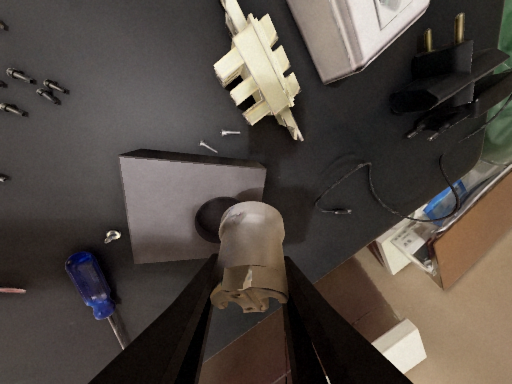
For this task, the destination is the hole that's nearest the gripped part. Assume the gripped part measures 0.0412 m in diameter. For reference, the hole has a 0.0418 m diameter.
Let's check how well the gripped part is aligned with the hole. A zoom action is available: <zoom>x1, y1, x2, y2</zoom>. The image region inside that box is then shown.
<zoom>90, 120, 310, 340</zoom>
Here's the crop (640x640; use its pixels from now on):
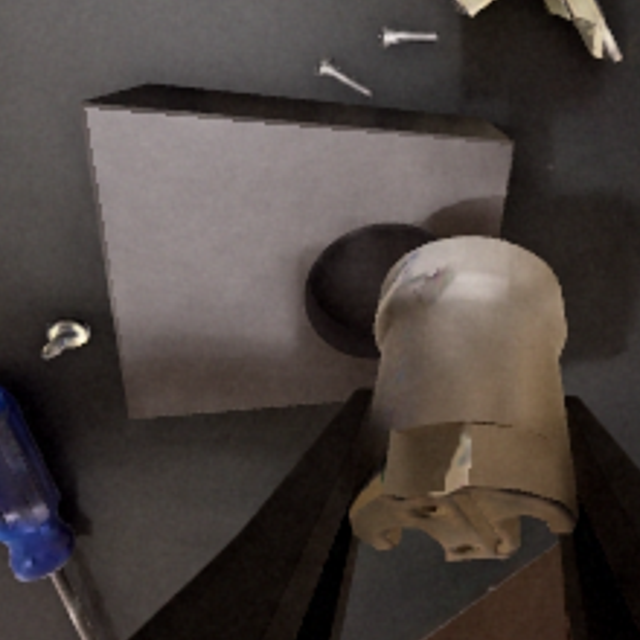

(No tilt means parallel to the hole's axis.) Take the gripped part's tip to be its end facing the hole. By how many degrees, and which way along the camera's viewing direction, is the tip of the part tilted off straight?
14° toward the camera

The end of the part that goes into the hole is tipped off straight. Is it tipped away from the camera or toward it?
toward

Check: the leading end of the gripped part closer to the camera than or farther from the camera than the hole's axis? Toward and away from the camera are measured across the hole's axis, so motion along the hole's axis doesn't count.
closer

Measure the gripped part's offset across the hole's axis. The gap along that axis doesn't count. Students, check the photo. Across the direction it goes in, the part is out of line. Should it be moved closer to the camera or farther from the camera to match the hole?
Farther

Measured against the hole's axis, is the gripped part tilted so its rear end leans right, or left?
left
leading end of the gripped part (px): (471, 301)
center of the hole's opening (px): (386, 295)
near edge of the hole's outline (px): (364, 225)
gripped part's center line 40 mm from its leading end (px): (466, 498)
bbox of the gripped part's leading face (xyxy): [382, 233, 560, 353]
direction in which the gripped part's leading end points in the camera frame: [0.00, -0.62, 0.78]
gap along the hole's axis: 20 mm
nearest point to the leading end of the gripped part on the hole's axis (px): (393, 343)
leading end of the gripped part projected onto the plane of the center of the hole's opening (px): (453, 259)
